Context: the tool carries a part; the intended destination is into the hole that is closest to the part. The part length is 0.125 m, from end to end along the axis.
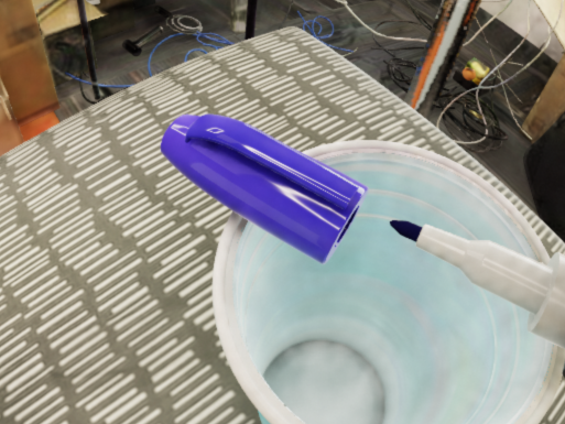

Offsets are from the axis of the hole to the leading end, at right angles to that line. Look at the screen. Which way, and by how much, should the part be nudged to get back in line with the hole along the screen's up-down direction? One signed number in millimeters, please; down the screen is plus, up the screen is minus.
+5.5 mm
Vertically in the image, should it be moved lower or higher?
Lower
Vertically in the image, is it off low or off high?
High
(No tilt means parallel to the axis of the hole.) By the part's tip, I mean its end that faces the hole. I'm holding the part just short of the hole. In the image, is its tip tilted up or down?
Down
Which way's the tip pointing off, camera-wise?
Away from the camera.
